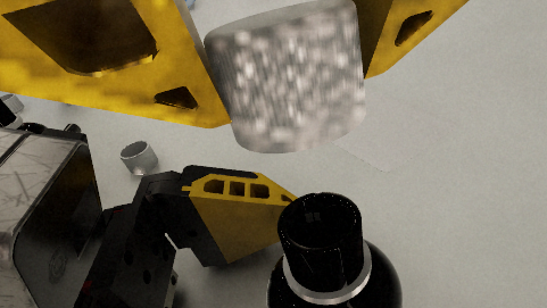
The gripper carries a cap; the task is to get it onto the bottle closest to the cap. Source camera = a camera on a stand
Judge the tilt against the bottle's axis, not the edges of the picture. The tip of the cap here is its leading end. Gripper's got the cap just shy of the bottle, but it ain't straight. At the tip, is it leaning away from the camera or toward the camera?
Toward
